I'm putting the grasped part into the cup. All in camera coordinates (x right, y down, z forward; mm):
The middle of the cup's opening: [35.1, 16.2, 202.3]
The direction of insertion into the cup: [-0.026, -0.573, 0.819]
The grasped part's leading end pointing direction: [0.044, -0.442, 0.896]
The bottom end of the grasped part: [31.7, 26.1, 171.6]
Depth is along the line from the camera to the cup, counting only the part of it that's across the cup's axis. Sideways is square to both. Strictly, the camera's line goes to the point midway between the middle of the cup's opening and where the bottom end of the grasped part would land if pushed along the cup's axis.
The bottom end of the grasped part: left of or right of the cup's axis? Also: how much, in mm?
1 mm left

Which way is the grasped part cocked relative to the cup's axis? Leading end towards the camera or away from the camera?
away

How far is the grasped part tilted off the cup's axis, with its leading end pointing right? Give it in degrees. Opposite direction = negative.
1

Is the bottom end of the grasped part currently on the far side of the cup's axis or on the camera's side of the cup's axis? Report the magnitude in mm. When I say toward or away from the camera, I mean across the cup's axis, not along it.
10 mm to the camera's side
